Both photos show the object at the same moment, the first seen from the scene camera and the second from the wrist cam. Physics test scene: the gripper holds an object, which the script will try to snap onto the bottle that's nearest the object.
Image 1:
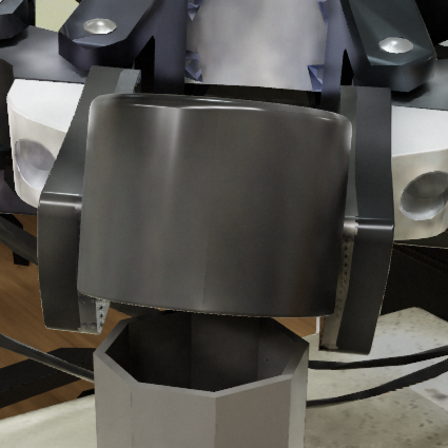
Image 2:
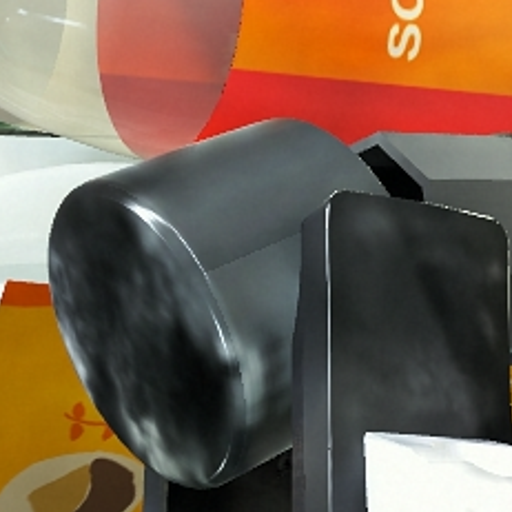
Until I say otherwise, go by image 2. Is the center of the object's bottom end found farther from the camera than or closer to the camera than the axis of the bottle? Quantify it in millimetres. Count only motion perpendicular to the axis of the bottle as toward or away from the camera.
0.3 mm farther
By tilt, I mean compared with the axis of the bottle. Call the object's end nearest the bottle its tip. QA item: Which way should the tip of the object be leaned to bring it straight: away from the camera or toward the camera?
The tip should be leaned 3.6° toward the camera.
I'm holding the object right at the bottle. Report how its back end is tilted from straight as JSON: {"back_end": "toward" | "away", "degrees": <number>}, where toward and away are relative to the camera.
{"back_end": "toward", "degrees": 3.6}
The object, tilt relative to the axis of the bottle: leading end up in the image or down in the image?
up
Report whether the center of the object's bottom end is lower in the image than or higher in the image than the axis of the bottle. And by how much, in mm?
0.2 mm lower
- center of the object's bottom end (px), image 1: (205, 302)
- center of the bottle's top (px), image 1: (201, 347)
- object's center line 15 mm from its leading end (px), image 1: (215, 183)
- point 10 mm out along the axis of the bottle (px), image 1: (202, 276)
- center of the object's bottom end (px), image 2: (320, 257)
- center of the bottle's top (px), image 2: (367, 253)
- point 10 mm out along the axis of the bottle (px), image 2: (294, 256)
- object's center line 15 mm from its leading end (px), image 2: (211, 307)
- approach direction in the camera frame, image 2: [0.75, 0.05, 0.66]
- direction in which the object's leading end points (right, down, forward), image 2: [0.66, -0.26, 0.71]
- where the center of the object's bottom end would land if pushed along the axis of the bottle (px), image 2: (365, 255)
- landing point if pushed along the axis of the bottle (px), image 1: (204, 347)
